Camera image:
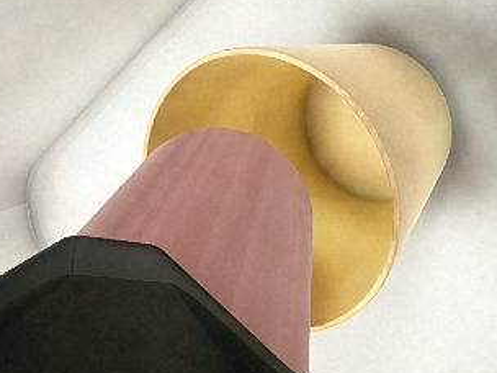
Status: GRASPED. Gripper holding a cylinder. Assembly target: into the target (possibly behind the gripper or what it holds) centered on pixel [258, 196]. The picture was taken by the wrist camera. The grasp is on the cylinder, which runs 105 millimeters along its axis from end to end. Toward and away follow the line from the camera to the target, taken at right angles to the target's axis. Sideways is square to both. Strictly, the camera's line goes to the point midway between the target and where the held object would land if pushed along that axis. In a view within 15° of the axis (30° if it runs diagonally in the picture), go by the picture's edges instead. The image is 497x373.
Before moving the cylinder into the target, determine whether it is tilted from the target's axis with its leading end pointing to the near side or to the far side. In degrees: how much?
Far side, 24°
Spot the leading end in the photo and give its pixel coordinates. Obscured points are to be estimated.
(219, 218)
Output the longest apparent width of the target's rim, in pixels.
287 px
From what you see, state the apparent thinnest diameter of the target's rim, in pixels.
229 px
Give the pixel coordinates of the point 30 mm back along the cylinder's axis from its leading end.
(197, 271)
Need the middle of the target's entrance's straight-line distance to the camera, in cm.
18.2 cm
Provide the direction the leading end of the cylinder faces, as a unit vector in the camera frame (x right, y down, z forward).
[0.01, -0.19, 0.98]
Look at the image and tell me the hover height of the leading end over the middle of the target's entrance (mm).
17.3 mm
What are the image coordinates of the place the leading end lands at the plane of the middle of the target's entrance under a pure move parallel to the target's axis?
(257, 194)
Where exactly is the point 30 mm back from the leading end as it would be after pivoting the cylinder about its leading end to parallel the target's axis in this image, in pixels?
(132, 271)
